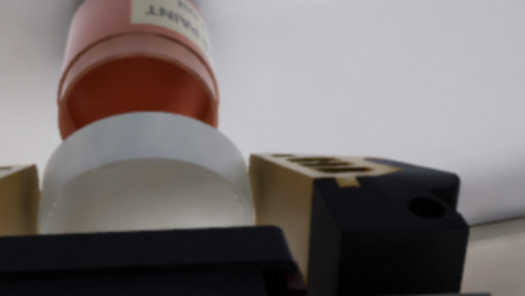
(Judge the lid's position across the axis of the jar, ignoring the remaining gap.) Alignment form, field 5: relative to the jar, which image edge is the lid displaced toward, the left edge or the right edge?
Right edge

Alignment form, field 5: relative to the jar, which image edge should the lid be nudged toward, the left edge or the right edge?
Left edge

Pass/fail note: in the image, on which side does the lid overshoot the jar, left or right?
Right

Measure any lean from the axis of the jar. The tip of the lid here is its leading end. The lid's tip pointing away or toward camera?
toward
